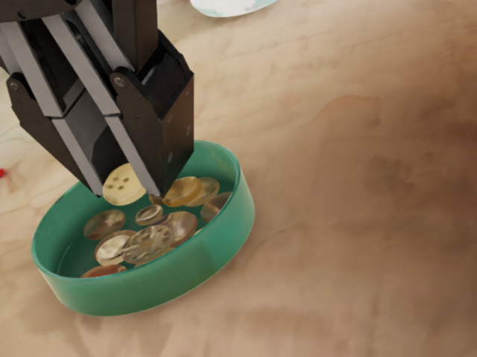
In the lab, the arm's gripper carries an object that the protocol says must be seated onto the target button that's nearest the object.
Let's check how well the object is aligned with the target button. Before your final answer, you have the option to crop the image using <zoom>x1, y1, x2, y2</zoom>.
<zoom>60, 160, 220, 320</zoom>
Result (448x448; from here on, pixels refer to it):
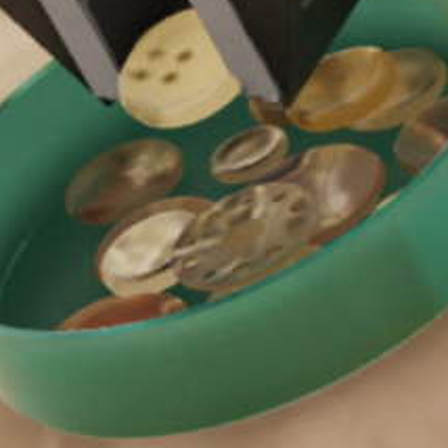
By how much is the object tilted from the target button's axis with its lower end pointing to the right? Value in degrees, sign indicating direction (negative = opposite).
8
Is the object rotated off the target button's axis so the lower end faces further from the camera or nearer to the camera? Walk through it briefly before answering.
Lower end at [195, 77]
10 mm back along its center line: [158, 27]
If it were straight, that would be at [164, 16]
The difference has a component of 5.9 px nearer to the camera
At about 3.63 px/mm, that's 5.9 / 3.63 = 1.6 mm
Its upper end leans asin(1.6 / 10) = 9° that way, so its lower end points further from the camera
So: further
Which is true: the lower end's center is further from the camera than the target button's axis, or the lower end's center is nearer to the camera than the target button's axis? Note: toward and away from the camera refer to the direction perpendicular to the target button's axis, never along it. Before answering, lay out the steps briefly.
Lower end at [195, 77], target button at [303, 193]
Gap along the axis ≈ 27.0 mm
Pushed straight on, it lands at [274, 236]
Its miss has a component of 26.1 px nearer to the camera
Scale that way ≈ 3.85 px/mm
Offset = 26.1 / 3.85 = 6.8 mm
So: nearer
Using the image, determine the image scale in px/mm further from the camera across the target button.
3.8
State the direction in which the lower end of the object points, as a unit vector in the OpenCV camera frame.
[0.42, 0.64, 0.64]
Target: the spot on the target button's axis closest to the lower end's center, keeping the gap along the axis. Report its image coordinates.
[226, 34]
